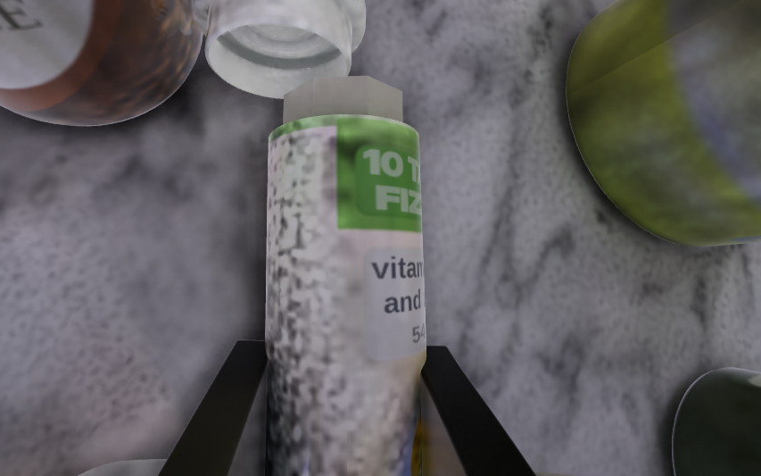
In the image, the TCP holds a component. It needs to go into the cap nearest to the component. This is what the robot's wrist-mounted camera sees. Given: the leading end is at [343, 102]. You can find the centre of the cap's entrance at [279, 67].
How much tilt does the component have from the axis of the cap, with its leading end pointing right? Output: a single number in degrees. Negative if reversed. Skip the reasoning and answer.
-1

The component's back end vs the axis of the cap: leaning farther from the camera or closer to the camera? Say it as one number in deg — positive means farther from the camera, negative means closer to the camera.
1

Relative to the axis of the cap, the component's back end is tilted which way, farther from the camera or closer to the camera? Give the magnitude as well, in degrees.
1° farther

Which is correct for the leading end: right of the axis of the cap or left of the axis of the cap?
right

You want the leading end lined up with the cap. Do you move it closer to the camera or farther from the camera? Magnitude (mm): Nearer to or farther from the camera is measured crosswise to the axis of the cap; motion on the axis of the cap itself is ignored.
0 mm
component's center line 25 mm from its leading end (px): [343, 227]
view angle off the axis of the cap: 61°
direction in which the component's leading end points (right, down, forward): [0.01, -0.99, 0.13]
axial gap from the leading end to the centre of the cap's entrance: 7 mm
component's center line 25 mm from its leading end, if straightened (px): [340, 227]
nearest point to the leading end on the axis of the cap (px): [278, 98]
